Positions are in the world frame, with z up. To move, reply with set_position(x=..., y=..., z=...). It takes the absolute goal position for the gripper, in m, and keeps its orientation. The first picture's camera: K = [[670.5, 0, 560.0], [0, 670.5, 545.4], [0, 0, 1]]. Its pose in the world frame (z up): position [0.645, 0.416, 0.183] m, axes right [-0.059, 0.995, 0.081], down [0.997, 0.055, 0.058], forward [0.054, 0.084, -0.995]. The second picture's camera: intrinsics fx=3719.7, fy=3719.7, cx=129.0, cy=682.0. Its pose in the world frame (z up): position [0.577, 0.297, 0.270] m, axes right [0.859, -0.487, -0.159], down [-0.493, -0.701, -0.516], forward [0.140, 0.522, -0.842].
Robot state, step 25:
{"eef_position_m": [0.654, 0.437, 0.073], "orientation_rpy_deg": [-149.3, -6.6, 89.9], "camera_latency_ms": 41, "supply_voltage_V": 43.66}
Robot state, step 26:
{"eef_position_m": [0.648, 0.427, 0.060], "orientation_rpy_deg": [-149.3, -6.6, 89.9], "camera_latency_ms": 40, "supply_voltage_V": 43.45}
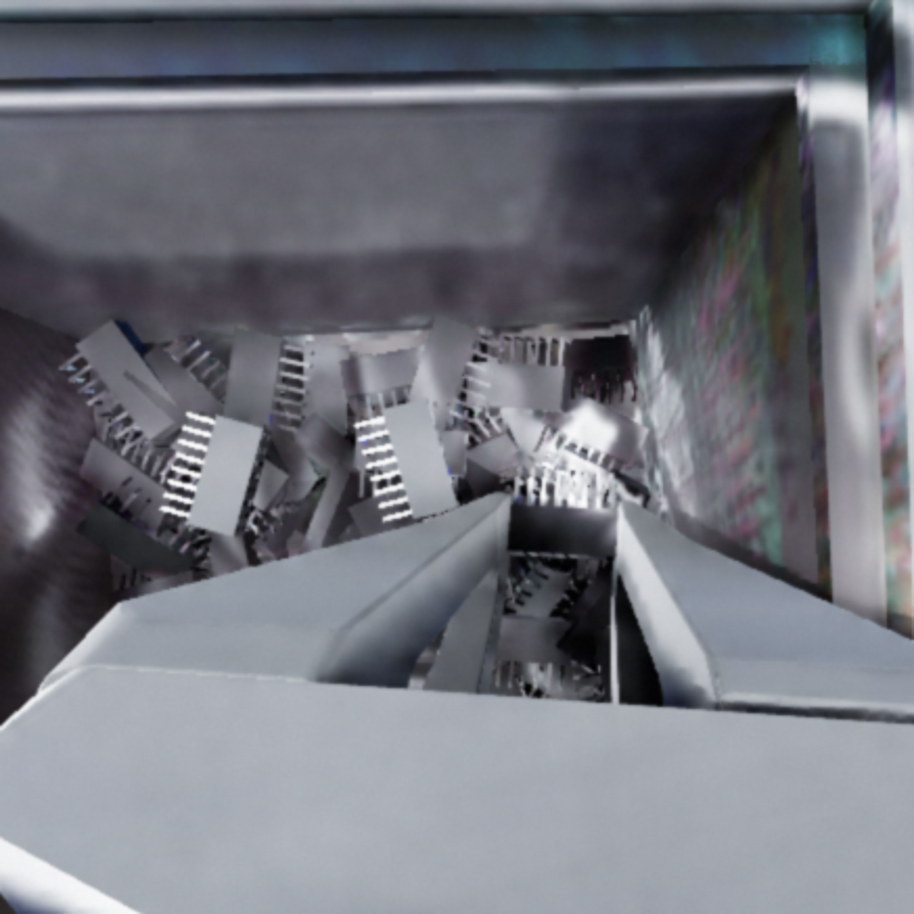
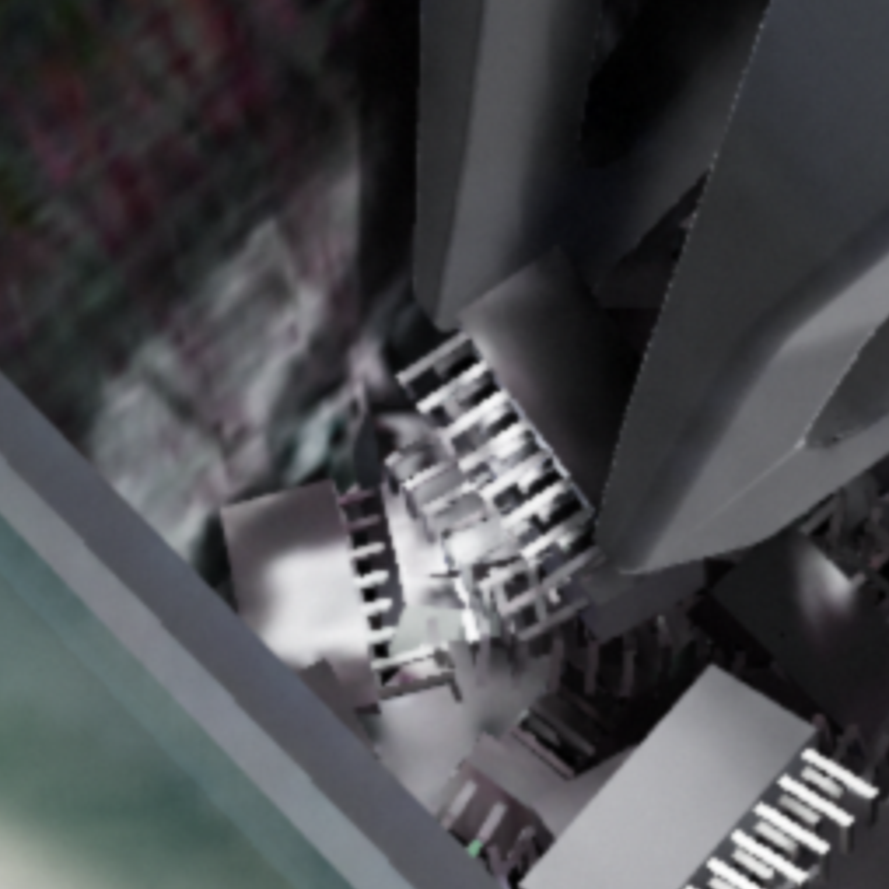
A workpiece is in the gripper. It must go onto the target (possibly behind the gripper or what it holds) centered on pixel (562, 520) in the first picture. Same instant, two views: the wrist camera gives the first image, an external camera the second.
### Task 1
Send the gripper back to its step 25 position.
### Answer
set_position(x=0.654, y=0.437, z=0.073)

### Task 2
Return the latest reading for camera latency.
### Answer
40 ms
